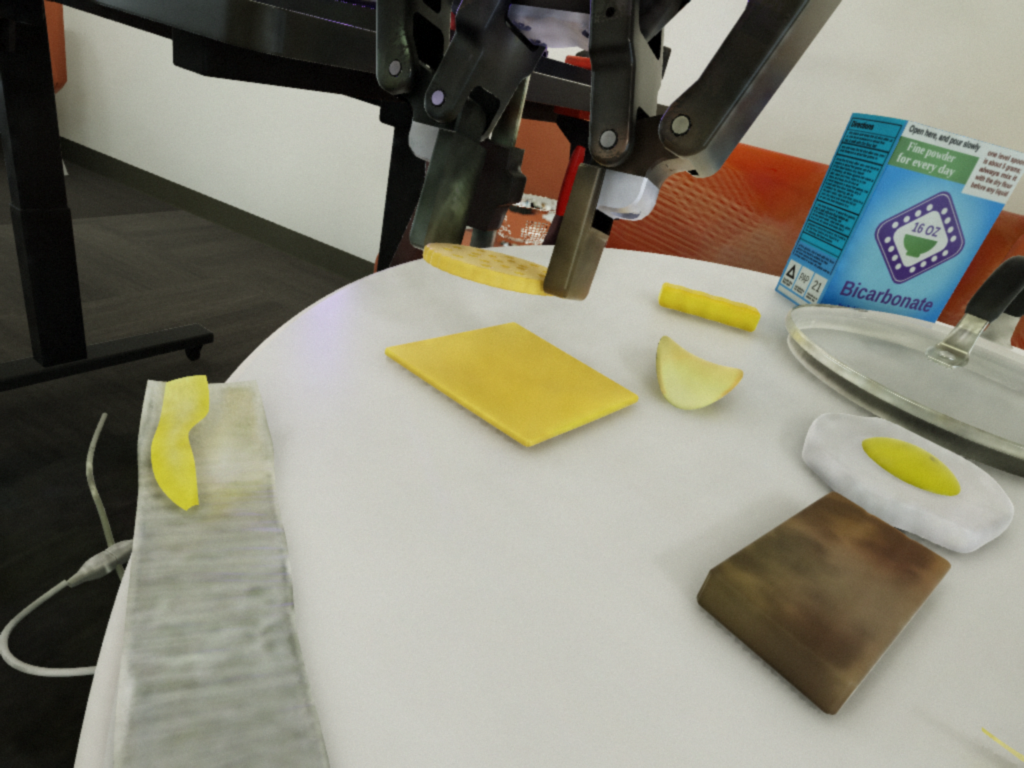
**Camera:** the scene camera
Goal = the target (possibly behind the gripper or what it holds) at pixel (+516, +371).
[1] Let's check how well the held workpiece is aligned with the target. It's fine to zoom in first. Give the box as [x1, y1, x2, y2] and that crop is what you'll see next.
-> [190, 130, 700, 640]
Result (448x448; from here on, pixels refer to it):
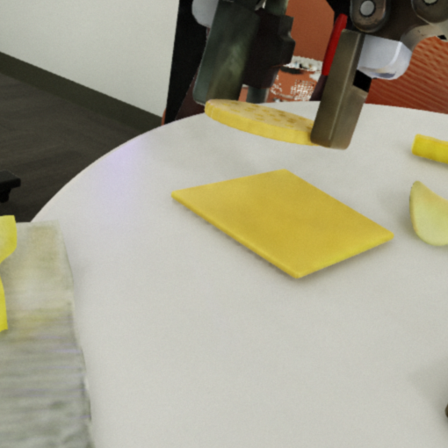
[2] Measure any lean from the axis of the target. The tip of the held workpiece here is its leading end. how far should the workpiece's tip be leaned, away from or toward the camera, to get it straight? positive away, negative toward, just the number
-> +8°
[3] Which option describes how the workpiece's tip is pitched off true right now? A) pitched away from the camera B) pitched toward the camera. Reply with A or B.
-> B
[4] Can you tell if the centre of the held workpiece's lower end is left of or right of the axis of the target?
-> Left
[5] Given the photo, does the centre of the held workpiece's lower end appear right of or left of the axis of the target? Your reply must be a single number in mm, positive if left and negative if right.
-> 14.7
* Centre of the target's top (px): [287, 212]
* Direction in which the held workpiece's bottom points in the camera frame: [-0.24, 0.92, 0.31]
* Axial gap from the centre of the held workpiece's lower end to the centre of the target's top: 31.1 mm
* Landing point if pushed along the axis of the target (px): [251, 201]
